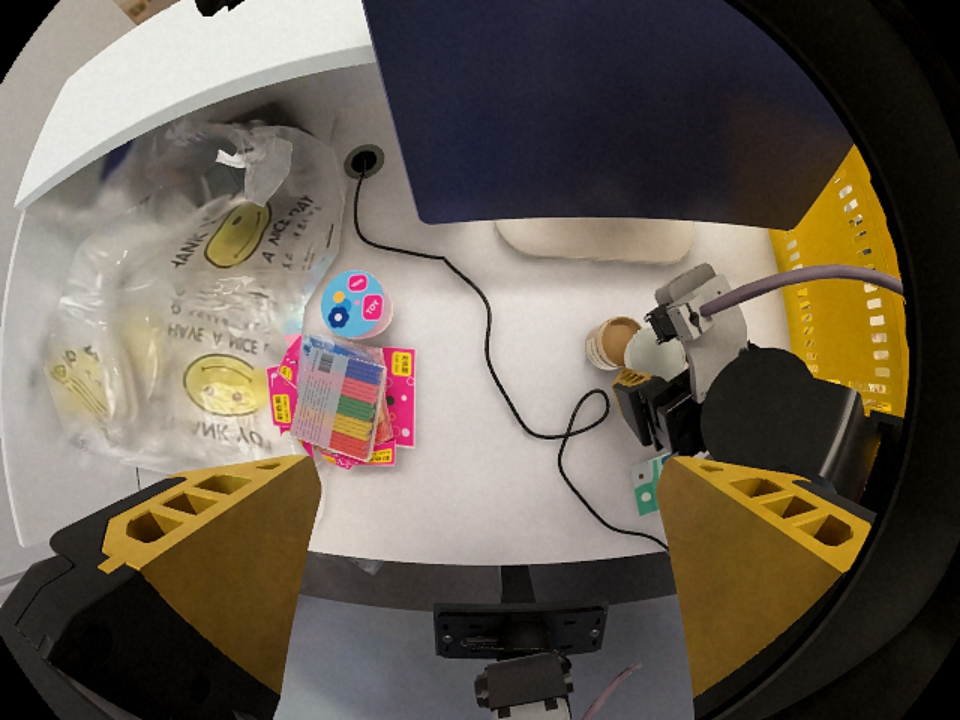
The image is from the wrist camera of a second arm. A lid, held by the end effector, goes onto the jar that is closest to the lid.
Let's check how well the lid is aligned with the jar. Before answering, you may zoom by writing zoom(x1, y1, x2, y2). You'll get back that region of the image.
zoom(570, 300, 740, 470)
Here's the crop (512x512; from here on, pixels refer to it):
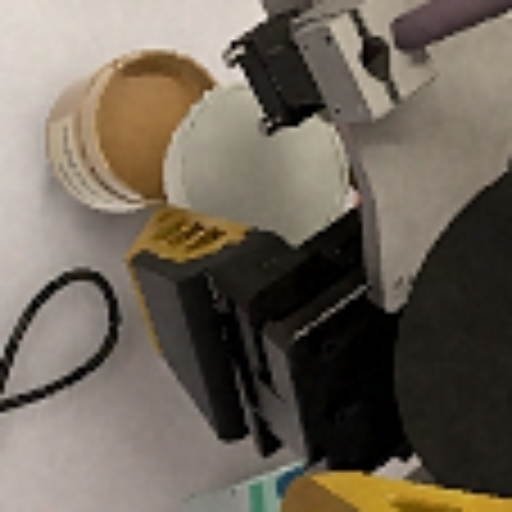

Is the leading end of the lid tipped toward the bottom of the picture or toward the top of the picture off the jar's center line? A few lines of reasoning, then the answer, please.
Leading end at (249, 180)
10 mm back along its center line: (259, 171)
If it were straight, that would be at (263, 178)
The difference has a component of 8.2 px toward the top of the picture
At about 3.44 px/mm, that's 8.2 / 3.44 = 2.4 mm
Its rear end leans asin(2.4 / 10) = 14° that way, so its leading end points toward the bottom of the picture
Final answer: Down

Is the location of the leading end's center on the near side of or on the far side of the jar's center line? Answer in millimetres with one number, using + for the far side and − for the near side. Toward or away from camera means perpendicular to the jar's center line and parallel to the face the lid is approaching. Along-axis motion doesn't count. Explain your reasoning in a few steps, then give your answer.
Leading end at (249, 180), jar at (163, 125)
Gap along the axis ≈ 23.5 mm
Pushed straight on, it lands at (219, 184)
Its miss has a component of 44.1 px to the far side
Scale that way ≈ 2.85 px/mm
Offset = 44.1 / 2.85 = 15.5 mm
Final answer: 15.5

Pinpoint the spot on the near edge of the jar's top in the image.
(92, 138)

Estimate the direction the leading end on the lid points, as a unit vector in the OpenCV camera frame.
[0.14, 0.27, 0.95]

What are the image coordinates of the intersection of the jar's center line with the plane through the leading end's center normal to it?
(190, 117)
